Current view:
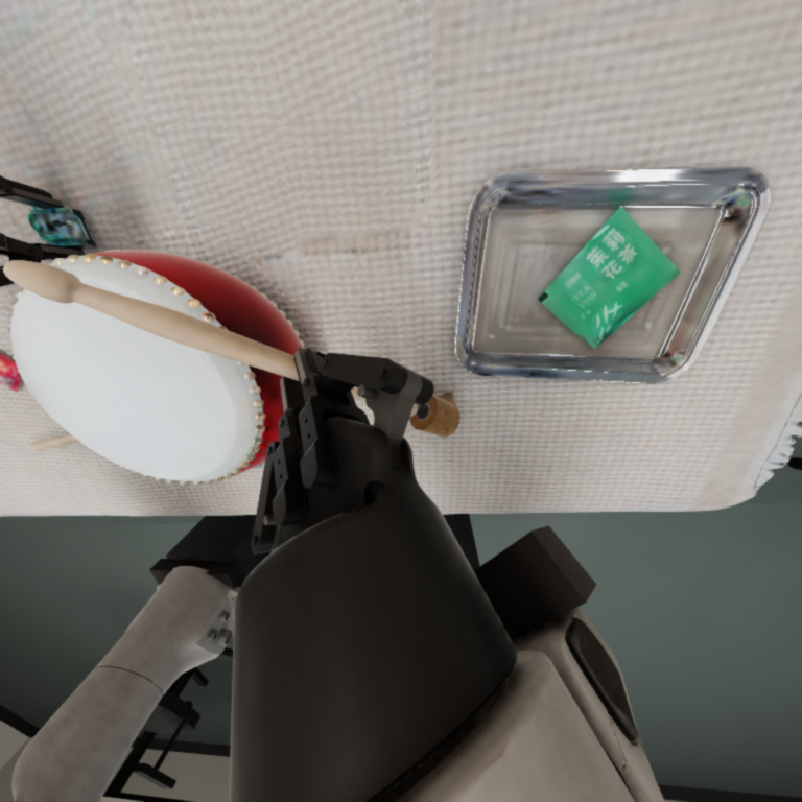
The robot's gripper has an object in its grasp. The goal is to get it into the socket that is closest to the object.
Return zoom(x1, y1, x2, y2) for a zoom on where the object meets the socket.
zoom(370, 360, 480, 470)
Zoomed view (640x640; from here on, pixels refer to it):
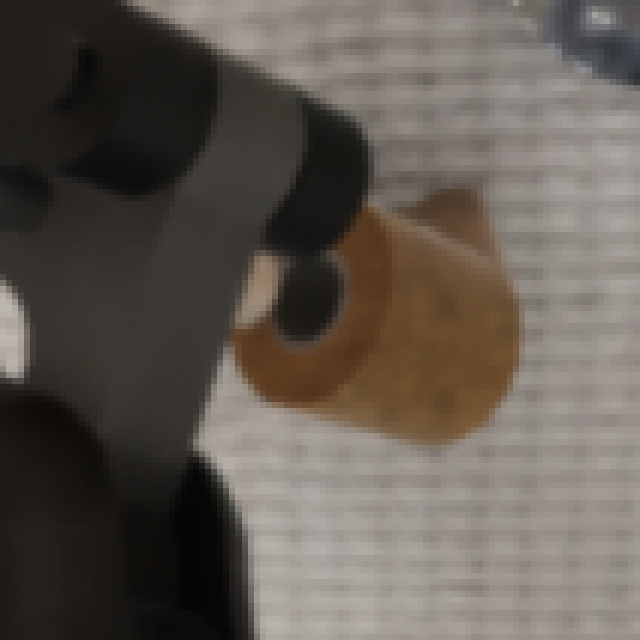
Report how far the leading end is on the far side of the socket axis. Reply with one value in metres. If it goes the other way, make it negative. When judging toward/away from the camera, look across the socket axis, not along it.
-0.0017
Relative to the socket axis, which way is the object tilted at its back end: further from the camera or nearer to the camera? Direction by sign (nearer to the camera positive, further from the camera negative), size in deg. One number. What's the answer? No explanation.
2
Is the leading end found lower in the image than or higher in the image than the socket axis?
Lower
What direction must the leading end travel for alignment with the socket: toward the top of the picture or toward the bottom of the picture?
Up
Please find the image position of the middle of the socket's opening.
(307, 297)
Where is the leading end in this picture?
(251, 287)
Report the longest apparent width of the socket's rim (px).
92 px
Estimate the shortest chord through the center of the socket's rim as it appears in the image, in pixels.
66 px
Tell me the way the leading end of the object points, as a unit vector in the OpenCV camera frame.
[0.69, 0.25, 0.68]
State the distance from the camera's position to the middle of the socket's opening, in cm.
26.8 cm
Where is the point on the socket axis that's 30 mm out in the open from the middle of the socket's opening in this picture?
(193, 255)
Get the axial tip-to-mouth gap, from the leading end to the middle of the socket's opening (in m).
0.0159 m
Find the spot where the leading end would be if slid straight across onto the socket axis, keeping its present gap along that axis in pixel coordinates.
(248, 276)
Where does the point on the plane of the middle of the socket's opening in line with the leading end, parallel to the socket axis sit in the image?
(310, 309)
